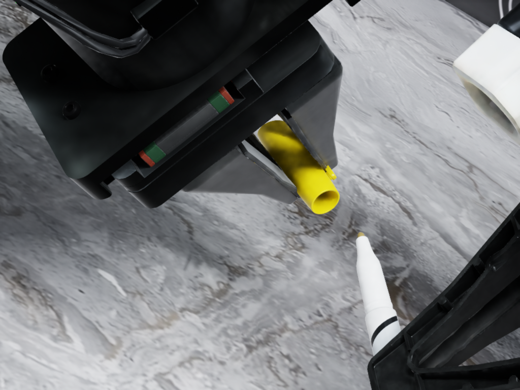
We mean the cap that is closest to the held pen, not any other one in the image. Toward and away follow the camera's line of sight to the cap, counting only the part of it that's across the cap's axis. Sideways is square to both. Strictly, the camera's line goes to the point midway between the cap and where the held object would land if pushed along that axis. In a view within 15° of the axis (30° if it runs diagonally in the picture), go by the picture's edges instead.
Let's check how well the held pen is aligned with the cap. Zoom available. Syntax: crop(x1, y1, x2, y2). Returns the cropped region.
crop(290, 190, 430, 330)
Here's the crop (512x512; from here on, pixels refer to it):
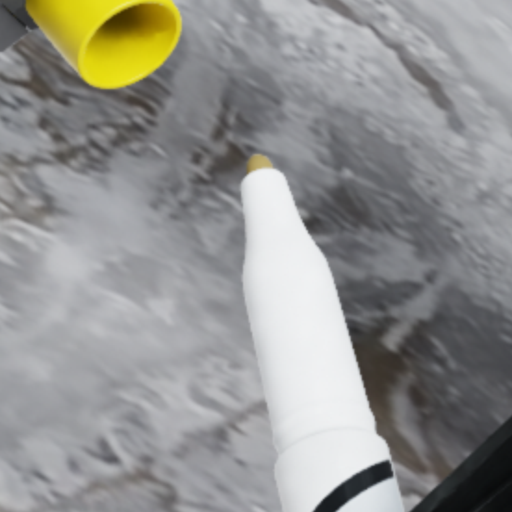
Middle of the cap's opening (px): (130,44)
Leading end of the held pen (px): (256,155)
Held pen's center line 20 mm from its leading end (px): (301,339)
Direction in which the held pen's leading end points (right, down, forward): [-0.15, -0.79, 0.59]
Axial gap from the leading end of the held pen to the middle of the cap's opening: 17.6 mm
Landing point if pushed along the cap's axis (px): (164,33)
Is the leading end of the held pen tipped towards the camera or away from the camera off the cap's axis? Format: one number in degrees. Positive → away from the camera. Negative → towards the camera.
-1
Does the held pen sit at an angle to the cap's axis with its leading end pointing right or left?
Right
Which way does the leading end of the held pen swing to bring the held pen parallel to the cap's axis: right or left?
Left
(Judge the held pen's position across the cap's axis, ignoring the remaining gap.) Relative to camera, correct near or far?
Near
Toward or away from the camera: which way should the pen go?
Toward the camera
